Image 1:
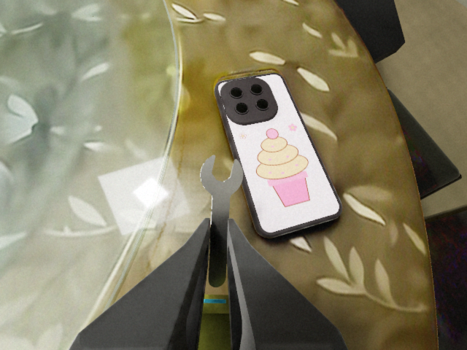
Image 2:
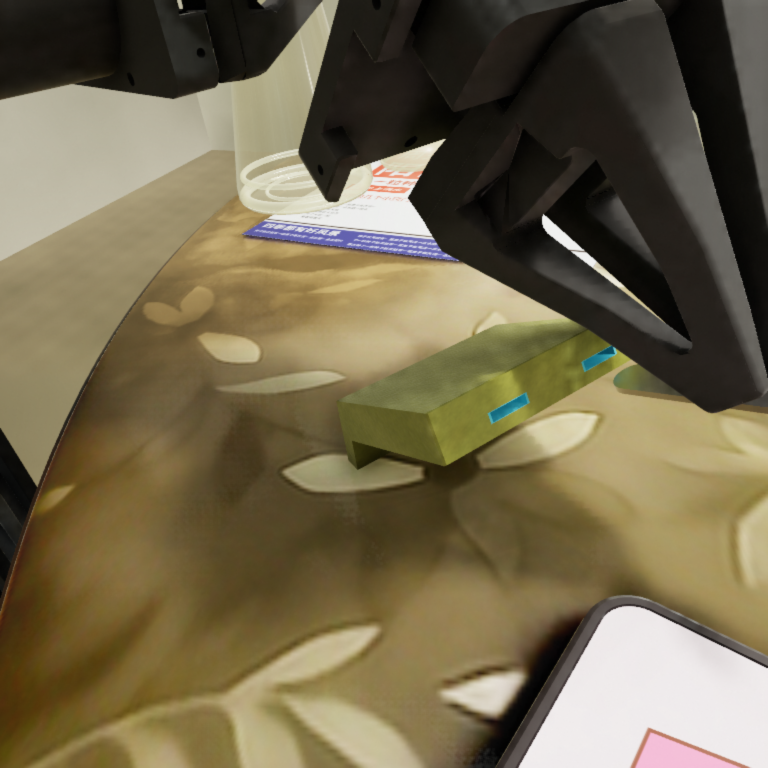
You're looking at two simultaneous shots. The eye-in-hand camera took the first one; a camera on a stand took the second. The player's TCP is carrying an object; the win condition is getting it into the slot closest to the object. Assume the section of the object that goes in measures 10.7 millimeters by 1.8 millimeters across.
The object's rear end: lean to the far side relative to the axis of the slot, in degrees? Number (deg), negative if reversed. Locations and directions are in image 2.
1.9

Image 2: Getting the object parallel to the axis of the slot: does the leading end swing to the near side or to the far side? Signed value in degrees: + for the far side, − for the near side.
1.9

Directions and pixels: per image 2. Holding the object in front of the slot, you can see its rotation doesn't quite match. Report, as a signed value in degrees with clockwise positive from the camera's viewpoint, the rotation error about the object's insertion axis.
-13.8 degrees

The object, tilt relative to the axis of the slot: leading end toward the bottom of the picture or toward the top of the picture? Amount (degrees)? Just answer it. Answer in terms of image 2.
3.9° up

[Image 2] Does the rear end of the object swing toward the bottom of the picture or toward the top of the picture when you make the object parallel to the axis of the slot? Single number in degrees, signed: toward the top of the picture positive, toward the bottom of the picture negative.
3.9

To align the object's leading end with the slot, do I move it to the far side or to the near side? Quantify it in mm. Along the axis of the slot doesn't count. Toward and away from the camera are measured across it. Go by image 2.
2 mm to the near side

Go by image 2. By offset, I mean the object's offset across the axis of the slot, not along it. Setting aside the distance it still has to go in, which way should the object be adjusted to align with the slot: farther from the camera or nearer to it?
Nearer

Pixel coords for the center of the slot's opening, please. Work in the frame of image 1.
[214, 301]

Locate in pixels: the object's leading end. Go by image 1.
[216, 286]

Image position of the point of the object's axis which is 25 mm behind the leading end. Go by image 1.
[218, 245]

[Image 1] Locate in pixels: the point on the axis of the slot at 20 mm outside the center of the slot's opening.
[216, 268]

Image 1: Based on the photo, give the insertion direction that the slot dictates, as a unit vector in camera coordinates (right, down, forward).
[-0.06, 0.99, 0.11]

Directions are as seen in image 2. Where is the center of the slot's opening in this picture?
[599, 357]

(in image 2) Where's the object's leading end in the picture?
[618, 376]

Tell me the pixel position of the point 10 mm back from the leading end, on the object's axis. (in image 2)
[650, 380]

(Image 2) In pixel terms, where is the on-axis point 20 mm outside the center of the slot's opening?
[661, 357]

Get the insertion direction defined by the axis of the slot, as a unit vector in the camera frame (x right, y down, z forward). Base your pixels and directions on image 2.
[-0.45, -0.03, 0.89]

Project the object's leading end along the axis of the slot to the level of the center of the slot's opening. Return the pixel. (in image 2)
[603, 376]

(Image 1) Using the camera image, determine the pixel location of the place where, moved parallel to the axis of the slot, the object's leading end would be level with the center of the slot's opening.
[216, 294]

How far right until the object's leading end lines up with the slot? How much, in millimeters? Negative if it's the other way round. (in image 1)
-1

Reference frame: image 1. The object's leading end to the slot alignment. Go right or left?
Left
